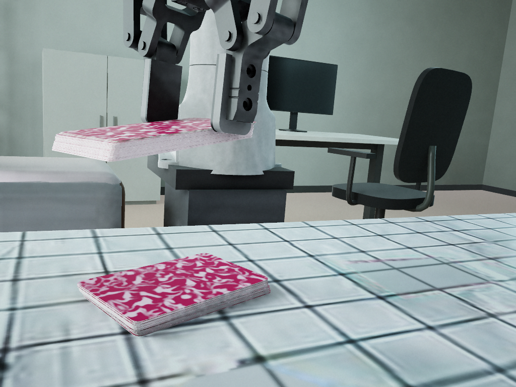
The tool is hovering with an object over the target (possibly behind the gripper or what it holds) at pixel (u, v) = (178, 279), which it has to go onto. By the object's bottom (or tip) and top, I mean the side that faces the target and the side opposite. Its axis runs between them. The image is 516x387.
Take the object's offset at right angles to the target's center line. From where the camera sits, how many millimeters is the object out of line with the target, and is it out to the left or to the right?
13.4 mm, to the left
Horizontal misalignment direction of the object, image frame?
left
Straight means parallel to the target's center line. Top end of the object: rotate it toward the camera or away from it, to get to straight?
Away
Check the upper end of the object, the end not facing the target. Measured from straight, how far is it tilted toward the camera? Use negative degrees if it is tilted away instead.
4°
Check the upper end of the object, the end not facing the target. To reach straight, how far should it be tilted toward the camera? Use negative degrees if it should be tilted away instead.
-4°
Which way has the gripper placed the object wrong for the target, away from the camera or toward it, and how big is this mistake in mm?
Away from the camera, 6.0 mm.
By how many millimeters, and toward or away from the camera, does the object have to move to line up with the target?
6.0 mm toward the camera.
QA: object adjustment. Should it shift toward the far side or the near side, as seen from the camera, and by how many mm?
Near side, 6.0 mm
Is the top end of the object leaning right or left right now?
Left
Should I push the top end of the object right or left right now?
Right
